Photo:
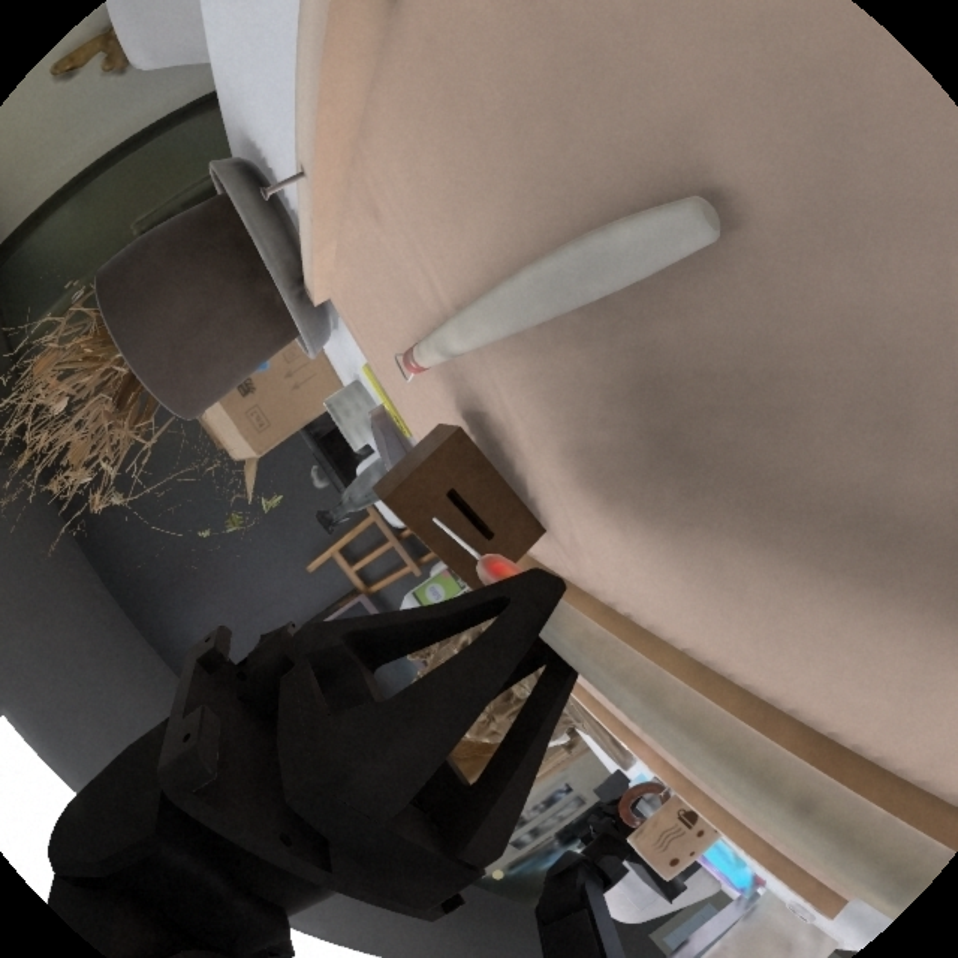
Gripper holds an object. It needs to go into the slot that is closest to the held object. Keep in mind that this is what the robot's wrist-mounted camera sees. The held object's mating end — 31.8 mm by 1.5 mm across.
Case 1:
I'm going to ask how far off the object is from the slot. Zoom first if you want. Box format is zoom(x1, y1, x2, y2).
zoom(360, 480, 540, 660)
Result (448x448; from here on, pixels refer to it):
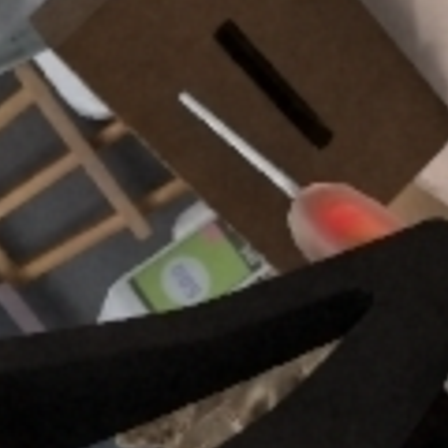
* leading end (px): (233, 137)
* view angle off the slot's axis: 26 degrees
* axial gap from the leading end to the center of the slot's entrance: 0.08 cm
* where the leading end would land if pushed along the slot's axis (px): (232, 135)
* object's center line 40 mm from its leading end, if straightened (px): (314, 206)

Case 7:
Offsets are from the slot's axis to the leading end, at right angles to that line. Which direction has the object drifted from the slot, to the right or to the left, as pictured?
It has drifted to the left.

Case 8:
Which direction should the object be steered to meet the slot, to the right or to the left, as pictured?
It should be steered to the right.

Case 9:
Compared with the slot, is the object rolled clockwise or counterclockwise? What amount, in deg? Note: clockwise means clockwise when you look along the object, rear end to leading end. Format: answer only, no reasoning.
counterclockwise, 6 degrees

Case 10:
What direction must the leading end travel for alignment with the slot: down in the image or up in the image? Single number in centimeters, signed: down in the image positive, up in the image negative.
-0.90
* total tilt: 0 degrees
